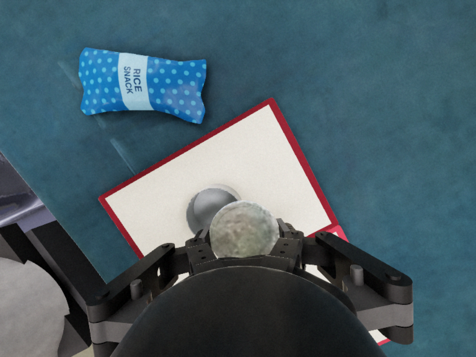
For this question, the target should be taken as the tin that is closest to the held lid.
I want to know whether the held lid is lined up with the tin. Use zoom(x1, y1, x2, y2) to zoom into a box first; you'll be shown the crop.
zoom(170, 160, 350, 340)
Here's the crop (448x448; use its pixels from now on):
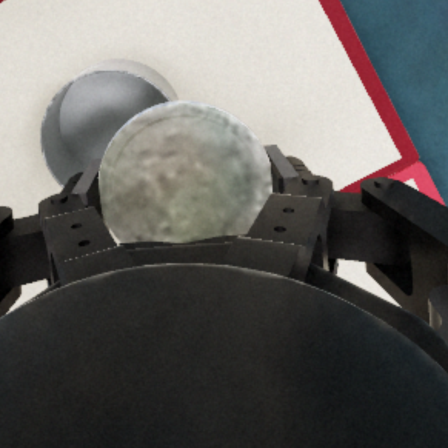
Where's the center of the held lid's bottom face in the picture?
(185, 185)
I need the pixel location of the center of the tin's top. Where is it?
(111, 140)
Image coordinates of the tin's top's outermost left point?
(39, 128)
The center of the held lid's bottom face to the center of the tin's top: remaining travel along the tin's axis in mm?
27.2 mm
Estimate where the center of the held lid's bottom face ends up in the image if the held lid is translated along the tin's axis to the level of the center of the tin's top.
(184, 155)
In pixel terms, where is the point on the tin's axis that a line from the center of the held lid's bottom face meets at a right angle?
(100, 168)
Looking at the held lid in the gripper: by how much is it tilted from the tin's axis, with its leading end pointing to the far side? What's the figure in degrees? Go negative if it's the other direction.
1.5
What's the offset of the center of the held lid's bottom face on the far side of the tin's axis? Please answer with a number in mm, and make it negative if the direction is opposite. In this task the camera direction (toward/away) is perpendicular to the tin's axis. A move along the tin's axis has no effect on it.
0.9
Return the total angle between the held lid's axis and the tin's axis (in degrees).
1.7°
